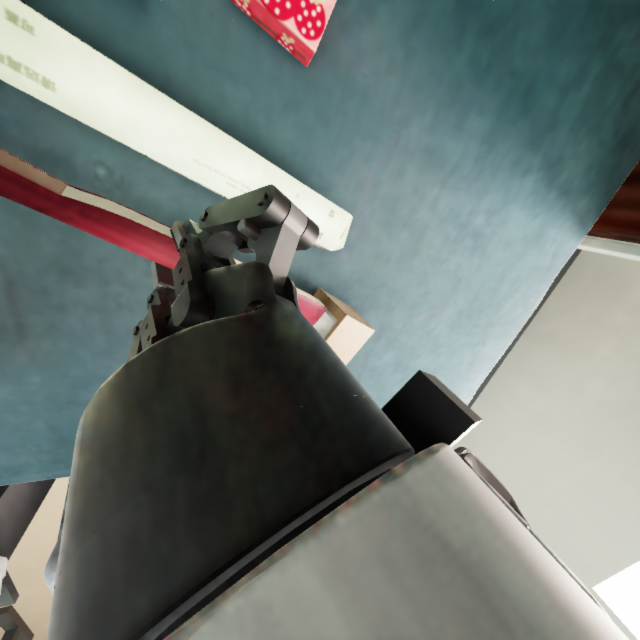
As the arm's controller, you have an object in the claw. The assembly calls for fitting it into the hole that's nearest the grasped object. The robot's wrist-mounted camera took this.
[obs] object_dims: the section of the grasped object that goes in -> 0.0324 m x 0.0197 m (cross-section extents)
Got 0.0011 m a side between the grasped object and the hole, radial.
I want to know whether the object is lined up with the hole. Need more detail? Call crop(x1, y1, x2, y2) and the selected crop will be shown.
crop(260, 280, 360, 380)
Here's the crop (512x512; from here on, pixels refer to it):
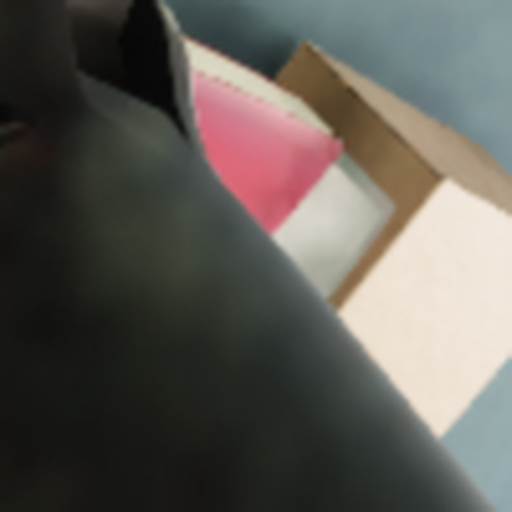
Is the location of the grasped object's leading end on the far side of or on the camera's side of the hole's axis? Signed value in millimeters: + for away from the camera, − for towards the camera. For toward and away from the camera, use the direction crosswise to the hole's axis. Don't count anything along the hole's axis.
7.6
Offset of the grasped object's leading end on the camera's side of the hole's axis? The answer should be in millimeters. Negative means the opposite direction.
-7.6
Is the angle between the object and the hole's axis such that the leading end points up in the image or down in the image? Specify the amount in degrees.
1° up
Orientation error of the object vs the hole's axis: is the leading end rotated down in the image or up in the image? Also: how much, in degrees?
1° up
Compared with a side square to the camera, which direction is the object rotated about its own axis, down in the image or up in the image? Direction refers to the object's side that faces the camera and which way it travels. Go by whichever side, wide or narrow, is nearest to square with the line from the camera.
Down
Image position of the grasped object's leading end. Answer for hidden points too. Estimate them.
(277, 179)
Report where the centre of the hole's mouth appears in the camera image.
(308, 249)
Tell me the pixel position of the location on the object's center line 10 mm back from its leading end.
(248, 165)
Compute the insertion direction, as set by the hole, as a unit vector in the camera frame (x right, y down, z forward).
[0.64, 0.30, 0.70]
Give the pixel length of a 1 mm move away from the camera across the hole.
3.3
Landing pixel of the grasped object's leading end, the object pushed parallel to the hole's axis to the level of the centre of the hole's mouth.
(307, 193)
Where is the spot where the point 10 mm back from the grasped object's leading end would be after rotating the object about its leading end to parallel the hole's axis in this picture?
(246, 164)
